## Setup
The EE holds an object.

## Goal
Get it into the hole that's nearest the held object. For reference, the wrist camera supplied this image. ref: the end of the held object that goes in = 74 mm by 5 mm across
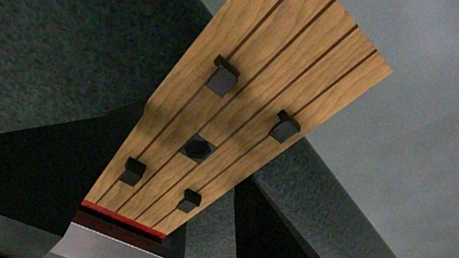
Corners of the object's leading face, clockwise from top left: [74, 194], [162, 232], [161, 238], [71, 200]
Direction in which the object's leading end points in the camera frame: [-0.63, 0.64, 0.43]
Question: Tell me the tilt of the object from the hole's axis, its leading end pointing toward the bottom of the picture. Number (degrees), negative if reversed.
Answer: 1
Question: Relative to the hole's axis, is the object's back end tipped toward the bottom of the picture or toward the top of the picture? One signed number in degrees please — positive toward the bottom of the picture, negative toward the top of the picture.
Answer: -1
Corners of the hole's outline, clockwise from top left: [69, 193], [162, 234], [161, 244], [63, 203]
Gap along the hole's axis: 1.1 mm
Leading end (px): [121, 217]
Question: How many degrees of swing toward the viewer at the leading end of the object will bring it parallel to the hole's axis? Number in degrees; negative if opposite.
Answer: -1
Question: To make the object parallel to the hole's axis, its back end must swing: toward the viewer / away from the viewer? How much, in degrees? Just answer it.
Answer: 1 degree toward
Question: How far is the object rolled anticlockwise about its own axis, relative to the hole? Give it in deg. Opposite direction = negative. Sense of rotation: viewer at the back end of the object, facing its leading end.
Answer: 0
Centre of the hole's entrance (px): [118, 220]
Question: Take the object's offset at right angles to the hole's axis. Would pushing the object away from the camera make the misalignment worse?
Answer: Yes
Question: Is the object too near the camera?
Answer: No
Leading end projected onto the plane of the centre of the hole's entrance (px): [120, 218]
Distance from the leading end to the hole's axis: 2.4 mm
